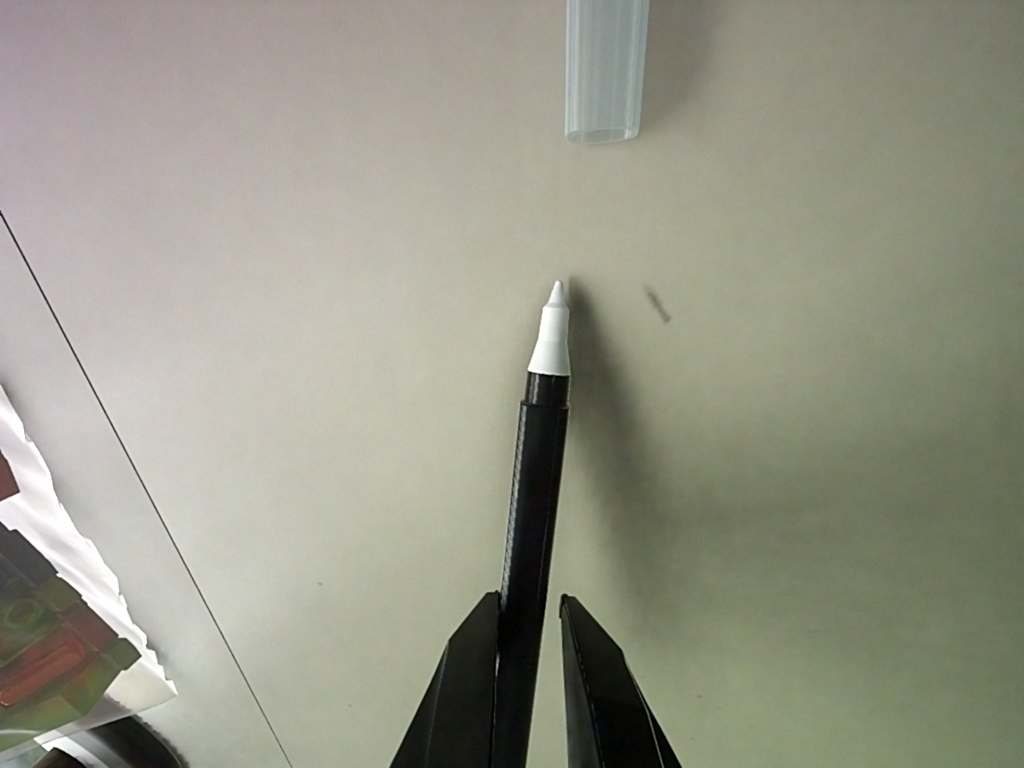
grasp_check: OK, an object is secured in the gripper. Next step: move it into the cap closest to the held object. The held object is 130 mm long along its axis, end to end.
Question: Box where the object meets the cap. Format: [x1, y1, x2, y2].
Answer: [320, 10, 770, 460]
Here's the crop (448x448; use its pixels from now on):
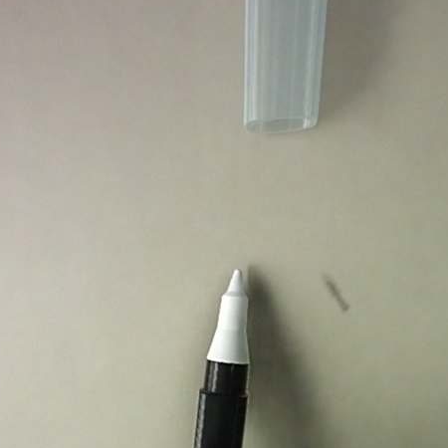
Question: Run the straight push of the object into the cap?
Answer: Not yet. Tilt the object's rear end 5.5 degrees right and 17.0 degrees away from the camera, pivoting on its leading end. Shift the object 6 mm right and 4 mm toward the camera. Then push it straight in.
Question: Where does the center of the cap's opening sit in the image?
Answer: [280, 125]
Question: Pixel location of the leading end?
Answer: [238, 268]
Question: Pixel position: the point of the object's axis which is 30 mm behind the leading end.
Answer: [221, 423]
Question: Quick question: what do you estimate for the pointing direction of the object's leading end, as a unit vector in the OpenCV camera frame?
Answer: [0.10, -0.99, -0.14]
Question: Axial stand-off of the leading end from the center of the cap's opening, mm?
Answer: 21 mm
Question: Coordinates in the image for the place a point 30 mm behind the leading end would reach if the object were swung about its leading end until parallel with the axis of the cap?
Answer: [237, 408]
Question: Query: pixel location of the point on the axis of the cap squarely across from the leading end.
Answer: [274, 270]
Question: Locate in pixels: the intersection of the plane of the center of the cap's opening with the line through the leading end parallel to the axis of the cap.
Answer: [239, 135]
